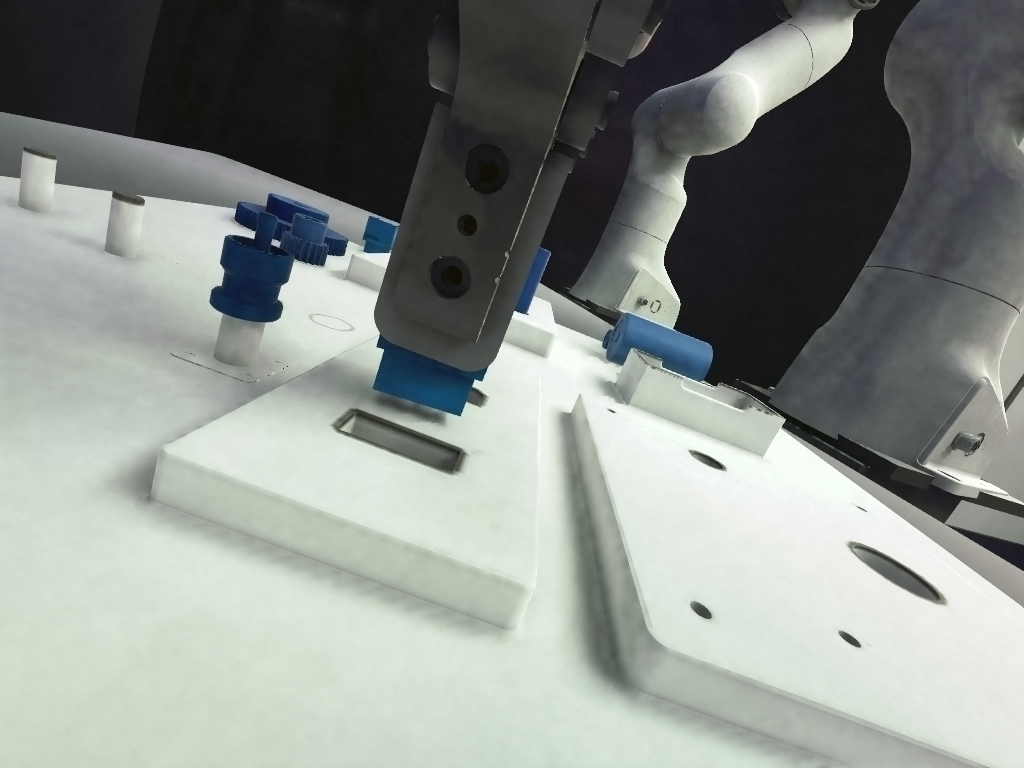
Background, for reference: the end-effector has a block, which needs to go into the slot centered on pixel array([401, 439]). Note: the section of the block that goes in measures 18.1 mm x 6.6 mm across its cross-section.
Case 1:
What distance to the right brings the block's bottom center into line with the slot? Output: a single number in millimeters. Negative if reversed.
-0.5
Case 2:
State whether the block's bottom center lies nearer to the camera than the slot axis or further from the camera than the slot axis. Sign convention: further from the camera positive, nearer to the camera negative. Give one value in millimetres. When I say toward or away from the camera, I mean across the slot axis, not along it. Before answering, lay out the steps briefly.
Bottom at (419, 397), slot at (401, 439)
Gap along the axis ≈ 3.1 mm
Pushed straight in, it lands at (414, 411)
Its miss has a component of 30.7 px further from the camera
Scale that way ≈ 2.19 px/mm
Offset = 30.7 / 2.19 = 14.0 mm
Answer: 14.0
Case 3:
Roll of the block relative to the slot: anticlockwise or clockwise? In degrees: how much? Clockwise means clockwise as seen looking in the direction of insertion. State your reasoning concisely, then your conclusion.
Across its bottom, its midline runs from (375, 383) to (461, 411)
Matched to the slot, that would run from (376, 381) to (461, 413)
So it's rolled about 9° anticlockwise
Answer: Anticlockwise, 9°
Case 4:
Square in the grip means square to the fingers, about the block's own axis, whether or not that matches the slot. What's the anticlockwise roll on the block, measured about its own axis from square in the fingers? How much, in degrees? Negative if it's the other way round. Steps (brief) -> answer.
Across its bottom, its midline runs from (375, 383) to (461, 411)
Square in the fingers, that would run from (376, 381) to (461, 413)
So it's rolled about 8° anticlockwise
Answer: 8
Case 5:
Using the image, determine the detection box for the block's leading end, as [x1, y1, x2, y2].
[372, 378, 461, 417]
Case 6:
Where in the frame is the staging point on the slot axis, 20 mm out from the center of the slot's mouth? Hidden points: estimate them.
(438, 334)
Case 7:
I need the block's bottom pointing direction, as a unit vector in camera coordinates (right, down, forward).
[-0.36, 0.89, 0.27]
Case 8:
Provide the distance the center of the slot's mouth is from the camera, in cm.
8.7 cm
